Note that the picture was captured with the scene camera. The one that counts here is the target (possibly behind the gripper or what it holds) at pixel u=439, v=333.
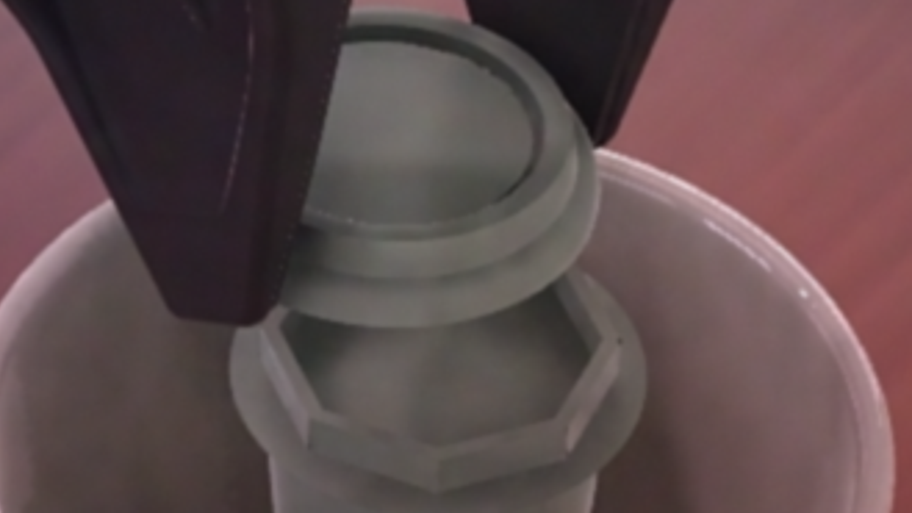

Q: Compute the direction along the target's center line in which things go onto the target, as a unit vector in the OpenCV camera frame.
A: [-0.04, 0.75, 0.66]

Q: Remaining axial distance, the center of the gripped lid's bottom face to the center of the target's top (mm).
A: 14.8 mm

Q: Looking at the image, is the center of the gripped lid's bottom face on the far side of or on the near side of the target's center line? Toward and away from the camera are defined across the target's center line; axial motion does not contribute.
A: Far side

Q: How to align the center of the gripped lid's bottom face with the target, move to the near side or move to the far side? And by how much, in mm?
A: 1.9 mm to the near side

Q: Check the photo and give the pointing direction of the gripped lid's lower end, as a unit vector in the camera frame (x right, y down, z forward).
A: [-0.07, 0.78, 0.62]

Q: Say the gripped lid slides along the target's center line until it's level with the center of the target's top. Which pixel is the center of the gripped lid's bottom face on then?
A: (379, 314)

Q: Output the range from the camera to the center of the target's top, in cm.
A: 69.7 cm

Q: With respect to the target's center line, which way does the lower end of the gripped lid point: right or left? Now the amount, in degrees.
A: 1.5° left

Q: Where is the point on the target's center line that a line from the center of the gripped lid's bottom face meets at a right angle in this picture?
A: (445, 205)

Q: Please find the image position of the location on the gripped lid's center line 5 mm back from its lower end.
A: (387, 141)

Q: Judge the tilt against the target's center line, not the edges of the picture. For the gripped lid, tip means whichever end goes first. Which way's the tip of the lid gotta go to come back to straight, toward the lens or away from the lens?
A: Away

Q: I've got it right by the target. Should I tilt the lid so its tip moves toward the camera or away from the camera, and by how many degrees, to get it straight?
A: Tip away from the camera, 2.8°

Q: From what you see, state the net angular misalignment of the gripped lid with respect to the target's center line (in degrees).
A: 3.2
